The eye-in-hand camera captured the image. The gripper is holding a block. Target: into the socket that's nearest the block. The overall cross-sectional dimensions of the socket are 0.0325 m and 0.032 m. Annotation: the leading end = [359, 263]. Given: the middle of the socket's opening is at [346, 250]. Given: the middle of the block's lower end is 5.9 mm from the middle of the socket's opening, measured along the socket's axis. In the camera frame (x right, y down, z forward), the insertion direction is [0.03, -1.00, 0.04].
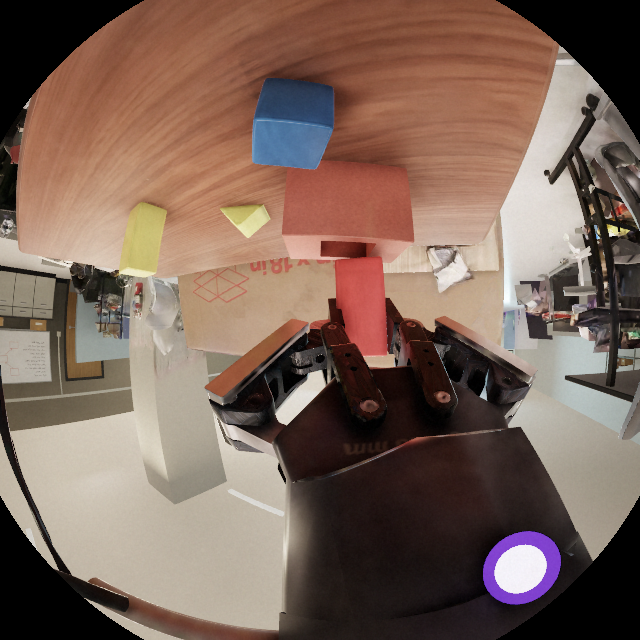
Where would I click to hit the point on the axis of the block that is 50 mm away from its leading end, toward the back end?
[363, 339]
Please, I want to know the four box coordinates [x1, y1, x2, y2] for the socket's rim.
[320, 240, 376, 258]
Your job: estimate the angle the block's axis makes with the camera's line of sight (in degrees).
75 deg
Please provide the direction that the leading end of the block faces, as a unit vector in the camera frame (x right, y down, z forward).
[-0.03, -1.00, 0.05]
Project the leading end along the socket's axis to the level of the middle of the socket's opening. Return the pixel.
[359, 254]
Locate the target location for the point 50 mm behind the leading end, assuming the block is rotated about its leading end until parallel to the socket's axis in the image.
[358, 339]
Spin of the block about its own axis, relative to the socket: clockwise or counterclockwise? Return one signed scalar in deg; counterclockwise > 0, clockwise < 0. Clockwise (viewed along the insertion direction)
13
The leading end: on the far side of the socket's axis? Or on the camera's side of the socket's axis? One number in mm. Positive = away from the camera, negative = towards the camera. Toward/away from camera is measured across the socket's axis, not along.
8.9
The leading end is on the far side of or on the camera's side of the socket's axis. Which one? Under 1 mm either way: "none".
far side
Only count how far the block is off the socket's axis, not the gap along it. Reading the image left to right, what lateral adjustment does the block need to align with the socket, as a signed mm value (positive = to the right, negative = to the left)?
-8.8 mm
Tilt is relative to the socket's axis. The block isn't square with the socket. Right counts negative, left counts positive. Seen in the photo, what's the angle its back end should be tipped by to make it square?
3°
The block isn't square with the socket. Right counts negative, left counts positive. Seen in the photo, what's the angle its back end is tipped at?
-3°
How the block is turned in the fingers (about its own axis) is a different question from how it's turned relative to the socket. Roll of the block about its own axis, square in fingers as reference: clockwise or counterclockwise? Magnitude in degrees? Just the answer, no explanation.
counterclockwise, 13 deg
